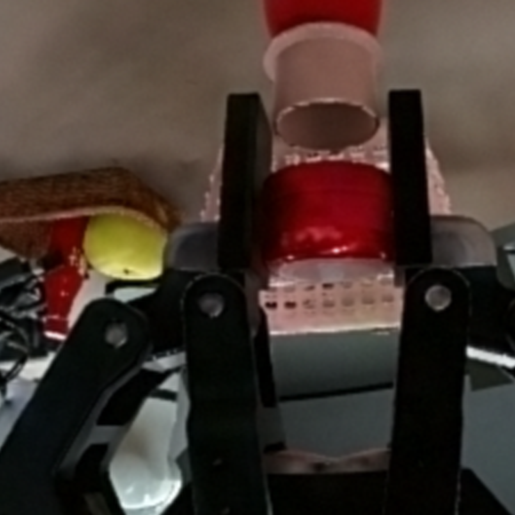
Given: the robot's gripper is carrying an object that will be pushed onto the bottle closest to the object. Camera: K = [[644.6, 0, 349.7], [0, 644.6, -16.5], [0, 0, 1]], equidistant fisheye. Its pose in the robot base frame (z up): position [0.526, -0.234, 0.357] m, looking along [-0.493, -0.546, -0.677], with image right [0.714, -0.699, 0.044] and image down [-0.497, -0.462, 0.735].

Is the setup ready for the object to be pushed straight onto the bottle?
No. Tilt the object's tail end 4° toward the viewer, pivoting on its leading end. Shift the object 2.2 mm toward the viewer. Then guide it straight on.

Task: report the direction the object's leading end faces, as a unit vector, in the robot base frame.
[0.05, 0.05, -1.00]

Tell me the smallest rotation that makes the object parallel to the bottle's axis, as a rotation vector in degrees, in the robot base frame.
[-3, 3, 0]

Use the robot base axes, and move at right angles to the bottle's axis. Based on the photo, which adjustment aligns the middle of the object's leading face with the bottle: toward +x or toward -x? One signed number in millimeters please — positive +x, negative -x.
+1.5
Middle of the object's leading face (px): (328,185)
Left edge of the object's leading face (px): (262,186)
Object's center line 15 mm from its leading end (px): (330,252)
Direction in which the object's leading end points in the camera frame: [-0.05, -0.78, 0.62]

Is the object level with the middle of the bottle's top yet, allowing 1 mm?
No
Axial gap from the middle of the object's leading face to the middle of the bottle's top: 12.8 mm
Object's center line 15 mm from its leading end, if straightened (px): (330,251)
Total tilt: 4°
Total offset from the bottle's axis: 2.2 mm
